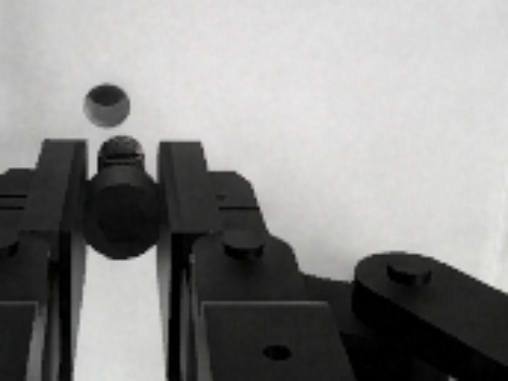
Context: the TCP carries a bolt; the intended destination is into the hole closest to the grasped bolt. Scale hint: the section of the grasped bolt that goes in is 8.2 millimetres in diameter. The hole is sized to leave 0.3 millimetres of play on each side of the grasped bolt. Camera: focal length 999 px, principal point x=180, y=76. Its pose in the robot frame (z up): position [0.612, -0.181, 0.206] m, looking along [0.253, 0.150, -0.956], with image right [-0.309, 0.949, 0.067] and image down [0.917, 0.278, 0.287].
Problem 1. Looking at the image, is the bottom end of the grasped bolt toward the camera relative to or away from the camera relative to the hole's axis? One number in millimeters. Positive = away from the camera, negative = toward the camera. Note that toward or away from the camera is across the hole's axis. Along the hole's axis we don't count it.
3

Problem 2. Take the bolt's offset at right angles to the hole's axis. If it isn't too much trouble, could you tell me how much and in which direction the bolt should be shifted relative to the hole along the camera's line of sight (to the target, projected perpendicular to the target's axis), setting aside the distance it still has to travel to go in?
3 mm toward the camera

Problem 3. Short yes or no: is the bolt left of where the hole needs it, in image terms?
No

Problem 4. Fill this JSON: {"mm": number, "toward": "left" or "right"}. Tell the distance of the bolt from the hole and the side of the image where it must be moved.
{"mm": 3, "toward": "left"}

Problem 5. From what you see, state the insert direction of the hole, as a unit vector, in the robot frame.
[0.00, 0.00, -1.00]

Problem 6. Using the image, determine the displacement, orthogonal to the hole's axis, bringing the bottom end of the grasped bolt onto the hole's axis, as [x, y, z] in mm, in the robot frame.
[-2.3, -3.5, 0.0]

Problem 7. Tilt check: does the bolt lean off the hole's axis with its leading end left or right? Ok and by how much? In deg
0°

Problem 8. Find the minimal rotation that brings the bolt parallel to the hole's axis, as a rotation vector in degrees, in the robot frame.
[0, 0, 0]
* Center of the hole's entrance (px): x=106, y=106
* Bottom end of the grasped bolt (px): x=121, y=156
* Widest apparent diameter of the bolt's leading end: 47 px
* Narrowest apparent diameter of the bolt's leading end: 43 px
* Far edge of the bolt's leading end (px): x=121, y=177
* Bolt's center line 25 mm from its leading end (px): x=122, y=213
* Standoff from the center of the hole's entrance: 19 mm
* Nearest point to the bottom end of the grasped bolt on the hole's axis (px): x=105, y=139
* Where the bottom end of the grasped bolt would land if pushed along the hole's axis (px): x=120, y=122
